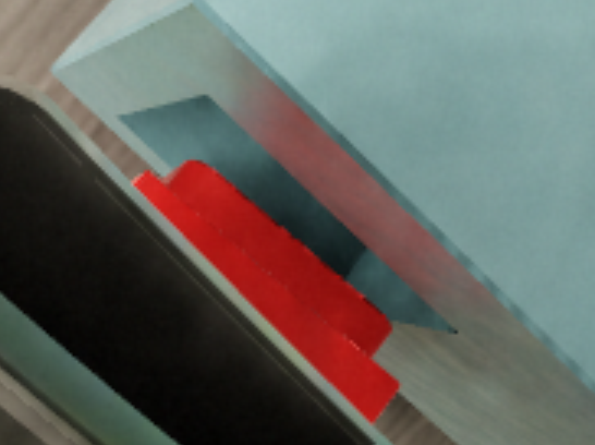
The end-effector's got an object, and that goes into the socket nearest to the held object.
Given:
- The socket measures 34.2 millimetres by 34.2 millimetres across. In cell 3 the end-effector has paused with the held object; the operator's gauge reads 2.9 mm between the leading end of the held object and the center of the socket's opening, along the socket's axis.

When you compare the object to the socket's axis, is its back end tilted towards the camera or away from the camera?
Towards
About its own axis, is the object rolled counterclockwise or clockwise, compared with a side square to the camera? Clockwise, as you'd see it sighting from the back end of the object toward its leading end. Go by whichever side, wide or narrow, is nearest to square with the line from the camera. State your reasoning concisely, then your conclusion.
Across its leading end, its midline runs from [171, 170] to [359, 330]
Square to the camera, that would run from [168, 174] to [364, 329]
So it's rolled about 9° clockwise
=> Clockwise
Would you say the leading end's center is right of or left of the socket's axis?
Right
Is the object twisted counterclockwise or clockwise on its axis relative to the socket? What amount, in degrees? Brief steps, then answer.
Across its leading end, its midline runs from [171, 170] to [359, 330]
Matched to the socket, that would run from [176, 168] to [352, 329]
So it's rolled about 9° counterclockwise
=> 9° counterclockwise
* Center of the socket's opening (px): [272, 217]
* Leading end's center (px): [266, 252]
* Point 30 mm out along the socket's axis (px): [87, 438]
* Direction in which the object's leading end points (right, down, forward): [0.62, -0.71, 0.33]
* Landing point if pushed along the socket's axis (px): [283, 231]
